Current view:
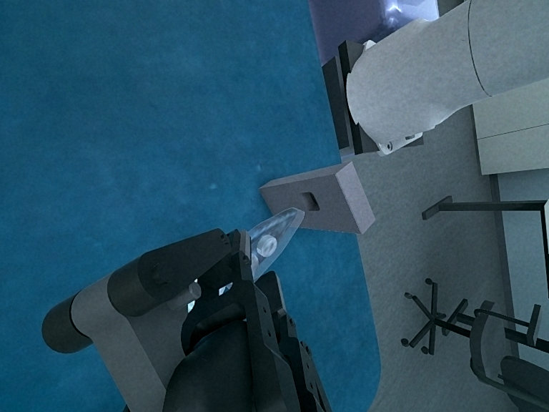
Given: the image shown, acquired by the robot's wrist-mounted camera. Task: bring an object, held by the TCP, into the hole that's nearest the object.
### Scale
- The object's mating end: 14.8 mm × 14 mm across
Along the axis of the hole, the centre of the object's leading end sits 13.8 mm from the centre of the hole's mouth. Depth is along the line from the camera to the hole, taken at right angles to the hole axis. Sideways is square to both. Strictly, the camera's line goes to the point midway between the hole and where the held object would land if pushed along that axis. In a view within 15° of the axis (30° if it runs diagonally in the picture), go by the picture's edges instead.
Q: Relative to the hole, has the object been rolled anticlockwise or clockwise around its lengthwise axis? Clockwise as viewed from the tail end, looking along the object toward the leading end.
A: Clockwise

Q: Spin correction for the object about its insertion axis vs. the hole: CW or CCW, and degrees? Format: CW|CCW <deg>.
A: CCW 25

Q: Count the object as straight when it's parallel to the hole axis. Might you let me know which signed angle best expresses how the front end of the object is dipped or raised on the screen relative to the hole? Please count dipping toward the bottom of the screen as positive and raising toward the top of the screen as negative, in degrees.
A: -4°

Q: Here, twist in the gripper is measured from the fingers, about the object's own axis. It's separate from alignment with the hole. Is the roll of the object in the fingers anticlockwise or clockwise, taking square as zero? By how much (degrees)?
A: Clockwise, 22 deg

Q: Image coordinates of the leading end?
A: [299, 210]

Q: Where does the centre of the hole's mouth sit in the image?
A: [309, 201]

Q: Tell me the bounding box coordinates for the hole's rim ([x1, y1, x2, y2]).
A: [298, 191, 321, 210]

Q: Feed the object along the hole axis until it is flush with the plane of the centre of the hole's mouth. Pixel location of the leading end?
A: [309, 201]

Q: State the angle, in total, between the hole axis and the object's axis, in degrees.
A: 4 deg
